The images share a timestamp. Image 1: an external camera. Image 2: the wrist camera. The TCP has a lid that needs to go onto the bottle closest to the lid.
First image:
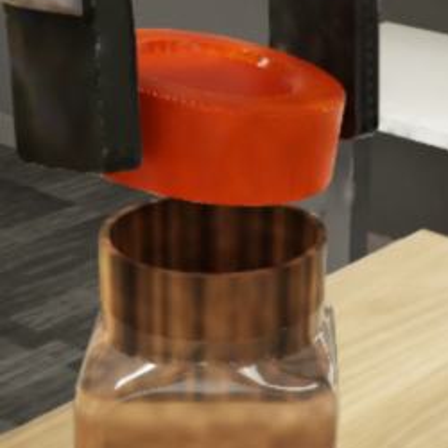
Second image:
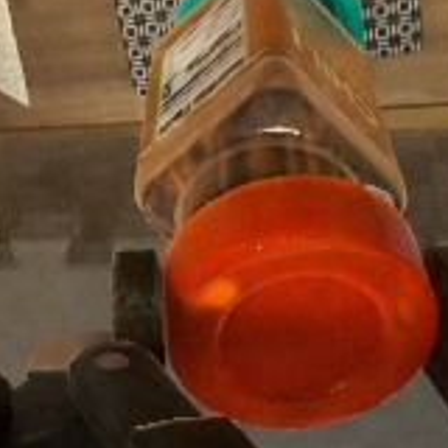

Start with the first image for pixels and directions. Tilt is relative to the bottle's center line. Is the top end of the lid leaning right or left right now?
Right

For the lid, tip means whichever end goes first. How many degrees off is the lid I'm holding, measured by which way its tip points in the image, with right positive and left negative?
-9°

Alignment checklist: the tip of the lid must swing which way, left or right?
right

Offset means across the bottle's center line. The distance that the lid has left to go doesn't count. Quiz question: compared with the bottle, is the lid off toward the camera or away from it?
Away from it

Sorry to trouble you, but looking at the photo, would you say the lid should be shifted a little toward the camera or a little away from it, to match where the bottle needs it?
toward

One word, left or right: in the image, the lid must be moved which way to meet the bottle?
right

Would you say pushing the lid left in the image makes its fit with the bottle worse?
Yes

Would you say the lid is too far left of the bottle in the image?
Yes
